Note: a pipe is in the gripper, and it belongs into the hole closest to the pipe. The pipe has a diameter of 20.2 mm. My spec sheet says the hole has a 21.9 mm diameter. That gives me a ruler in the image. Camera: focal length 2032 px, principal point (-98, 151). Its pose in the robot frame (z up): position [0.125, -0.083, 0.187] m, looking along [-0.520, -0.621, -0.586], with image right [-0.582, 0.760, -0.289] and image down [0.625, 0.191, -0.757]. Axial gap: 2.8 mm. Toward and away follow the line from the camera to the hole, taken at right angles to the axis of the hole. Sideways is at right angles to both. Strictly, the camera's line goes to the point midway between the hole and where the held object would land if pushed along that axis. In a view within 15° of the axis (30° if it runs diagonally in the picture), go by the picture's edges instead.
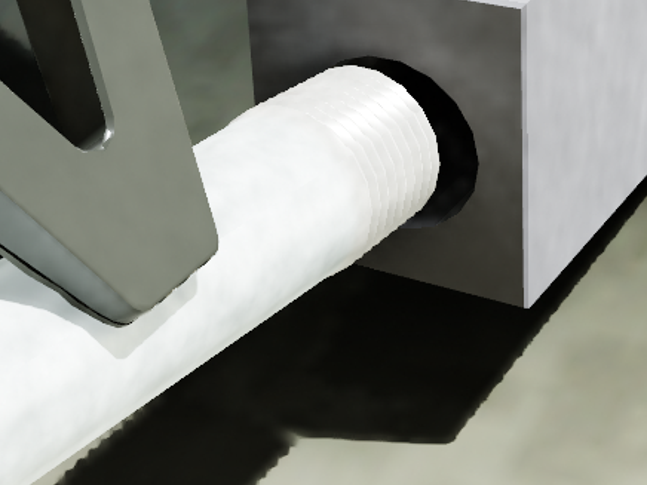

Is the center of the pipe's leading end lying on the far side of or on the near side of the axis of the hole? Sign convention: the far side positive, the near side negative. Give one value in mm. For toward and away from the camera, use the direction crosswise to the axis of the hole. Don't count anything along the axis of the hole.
0

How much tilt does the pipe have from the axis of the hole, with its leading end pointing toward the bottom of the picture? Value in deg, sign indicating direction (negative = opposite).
6

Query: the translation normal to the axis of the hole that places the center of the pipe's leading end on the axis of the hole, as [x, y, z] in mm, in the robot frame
[0.2, 1.4, -1.0]

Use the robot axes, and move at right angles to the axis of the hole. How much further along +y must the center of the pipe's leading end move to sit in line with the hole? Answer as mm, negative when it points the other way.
1

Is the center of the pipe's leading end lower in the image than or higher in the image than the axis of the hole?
Higher

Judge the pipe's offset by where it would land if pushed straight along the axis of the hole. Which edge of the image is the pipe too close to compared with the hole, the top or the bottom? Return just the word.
top

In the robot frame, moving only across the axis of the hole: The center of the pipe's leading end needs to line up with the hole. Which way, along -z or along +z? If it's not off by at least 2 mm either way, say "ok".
ok

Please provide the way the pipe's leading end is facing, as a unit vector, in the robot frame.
[-0.95, 0.07, -0.30]
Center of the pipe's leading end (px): (364, 144)
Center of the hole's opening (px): (388, 143)
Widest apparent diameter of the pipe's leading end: 168 px
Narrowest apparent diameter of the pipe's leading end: 129 px
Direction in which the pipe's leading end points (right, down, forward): [0.70, -0.36, 0.62]
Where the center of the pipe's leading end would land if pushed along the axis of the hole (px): (376, 133)
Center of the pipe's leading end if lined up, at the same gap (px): (376, 154)
